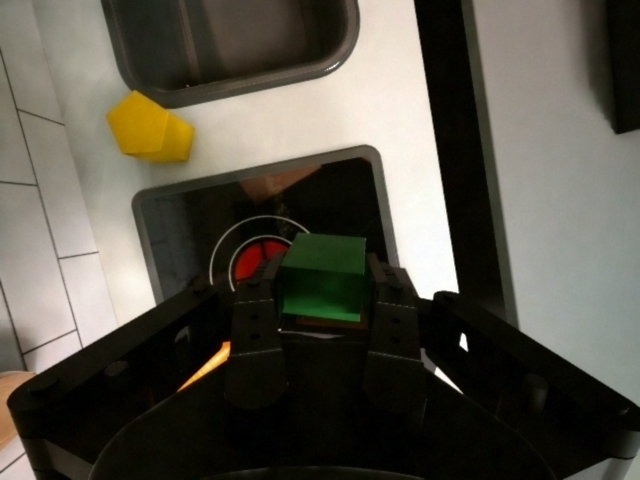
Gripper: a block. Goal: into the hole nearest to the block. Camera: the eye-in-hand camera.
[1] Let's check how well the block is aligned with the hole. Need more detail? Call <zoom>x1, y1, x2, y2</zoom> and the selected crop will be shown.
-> <zoom>180, 140, 410, 370</zoom>
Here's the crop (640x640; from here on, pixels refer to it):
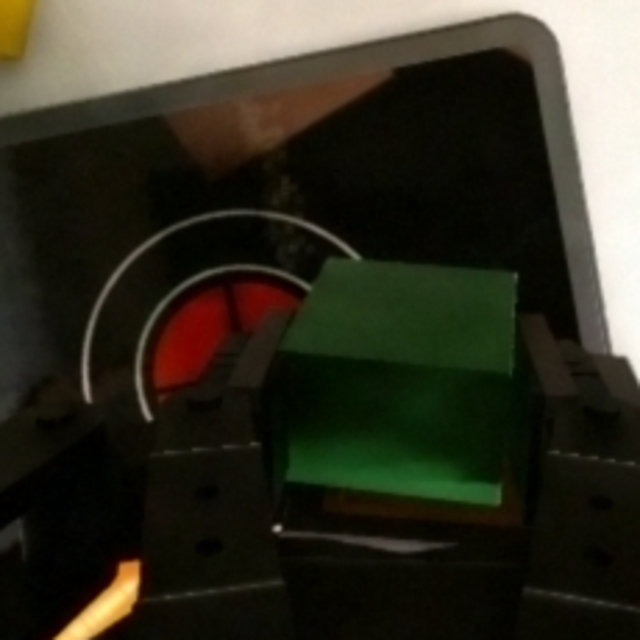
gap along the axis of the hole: 5 mm
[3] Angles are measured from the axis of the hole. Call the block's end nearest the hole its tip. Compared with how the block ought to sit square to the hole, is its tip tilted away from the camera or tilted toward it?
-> Away from the camera
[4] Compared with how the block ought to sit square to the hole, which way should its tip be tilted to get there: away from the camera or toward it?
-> Toward it
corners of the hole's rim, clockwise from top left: (354,382), (538,397), (570,520), (339,502)
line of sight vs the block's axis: 55°
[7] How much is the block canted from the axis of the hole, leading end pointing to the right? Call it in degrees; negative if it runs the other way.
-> 3
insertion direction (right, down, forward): [-0.07, 0.92, 0.39]
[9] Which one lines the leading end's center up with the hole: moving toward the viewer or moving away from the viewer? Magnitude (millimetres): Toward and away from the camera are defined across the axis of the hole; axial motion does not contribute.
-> away, 4 mm
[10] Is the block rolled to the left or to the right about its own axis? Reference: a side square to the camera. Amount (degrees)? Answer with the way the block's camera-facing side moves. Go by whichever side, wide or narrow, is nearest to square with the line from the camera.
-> left, 7°
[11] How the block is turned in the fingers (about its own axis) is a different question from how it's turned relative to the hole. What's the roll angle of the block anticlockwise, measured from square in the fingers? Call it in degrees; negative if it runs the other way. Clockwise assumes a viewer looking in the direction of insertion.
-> -8
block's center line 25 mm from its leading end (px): (407,311)
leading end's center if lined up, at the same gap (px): (452,422)
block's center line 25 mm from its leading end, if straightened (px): (415,310)
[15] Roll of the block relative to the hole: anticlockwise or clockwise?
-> clockwise
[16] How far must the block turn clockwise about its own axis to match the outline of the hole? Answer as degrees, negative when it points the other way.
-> -7
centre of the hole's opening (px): (450,443)
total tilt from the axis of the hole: 4°
